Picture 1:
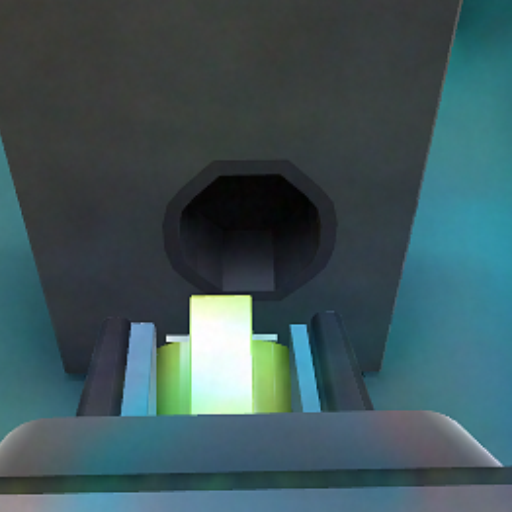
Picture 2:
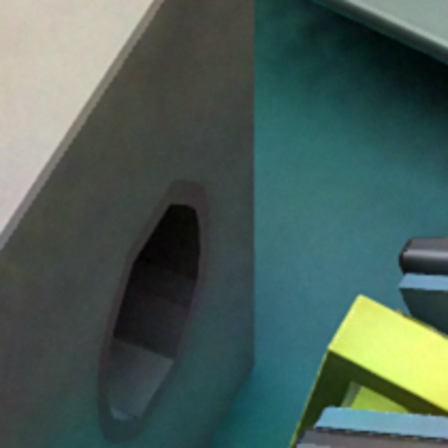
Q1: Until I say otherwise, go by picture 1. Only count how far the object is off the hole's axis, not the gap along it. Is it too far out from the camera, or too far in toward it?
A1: Too far in toward the camera, 6.3 mm.
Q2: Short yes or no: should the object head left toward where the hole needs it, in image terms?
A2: No
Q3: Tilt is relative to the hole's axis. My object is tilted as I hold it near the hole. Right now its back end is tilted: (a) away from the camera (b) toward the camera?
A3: a
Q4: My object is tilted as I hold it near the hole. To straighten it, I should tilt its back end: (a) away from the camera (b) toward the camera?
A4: b
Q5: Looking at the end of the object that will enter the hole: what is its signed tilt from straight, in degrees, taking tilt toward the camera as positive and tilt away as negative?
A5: 12°
